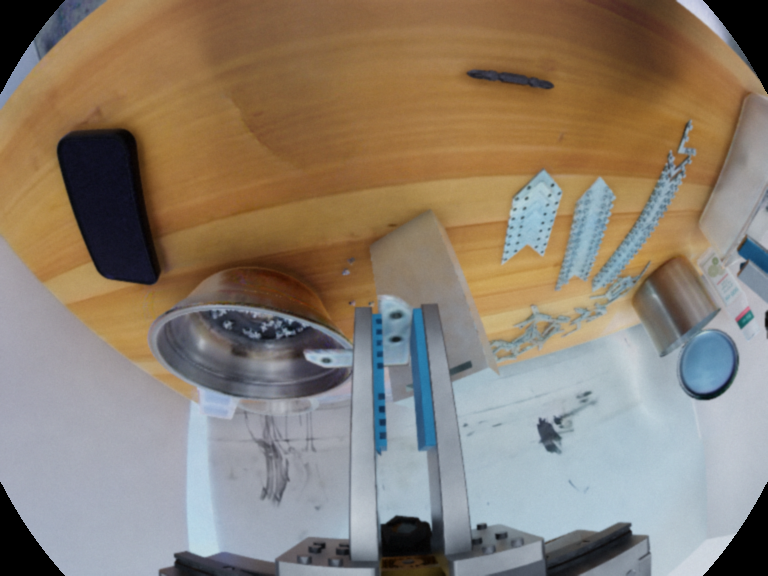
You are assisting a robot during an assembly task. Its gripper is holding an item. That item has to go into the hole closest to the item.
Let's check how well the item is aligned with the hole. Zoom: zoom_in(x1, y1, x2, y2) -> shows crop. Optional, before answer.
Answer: zoom_in(300, 270, 520, 490)
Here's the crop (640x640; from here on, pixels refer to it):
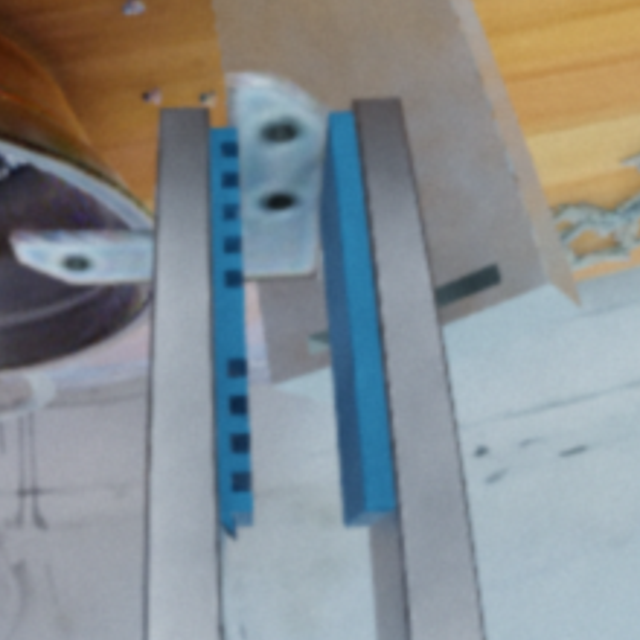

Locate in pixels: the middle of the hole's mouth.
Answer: [400, 312]

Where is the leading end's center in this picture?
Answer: [319, 273]

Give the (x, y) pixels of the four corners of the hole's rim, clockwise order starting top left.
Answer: [306, 336], [496, 262], [502, 282], [310, 355]

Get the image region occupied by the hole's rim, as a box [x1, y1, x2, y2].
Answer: [306, 262, 502, 355]

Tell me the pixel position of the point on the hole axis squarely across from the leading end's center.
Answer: [309, 266]

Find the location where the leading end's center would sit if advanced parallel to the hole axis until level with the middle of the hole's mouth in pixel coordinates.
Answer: [408, 318]

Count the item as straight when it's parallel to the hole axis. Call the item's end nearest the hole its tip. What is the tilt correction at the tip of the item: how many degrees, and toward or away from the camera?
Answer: 13° away from the camera

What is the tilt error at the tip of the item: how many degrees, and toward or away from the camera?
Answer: 13° toward the camera

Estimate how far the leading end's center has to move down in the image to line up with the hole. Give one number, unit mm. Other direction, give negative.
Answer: 0

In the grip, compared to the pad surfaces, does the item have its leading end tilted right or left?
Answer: right

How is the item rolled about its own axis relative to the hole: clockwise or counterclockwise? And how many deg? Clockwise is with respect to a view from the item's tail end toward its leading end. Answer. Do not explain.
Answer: 1 degree clockwise

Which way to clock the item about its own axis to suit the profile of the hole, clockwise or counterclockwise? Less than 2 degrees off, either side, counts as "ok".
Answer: ok

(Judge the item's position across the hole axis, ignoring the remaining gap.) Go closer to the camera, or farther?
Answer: Farther.

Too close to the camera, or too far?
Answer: Too close.
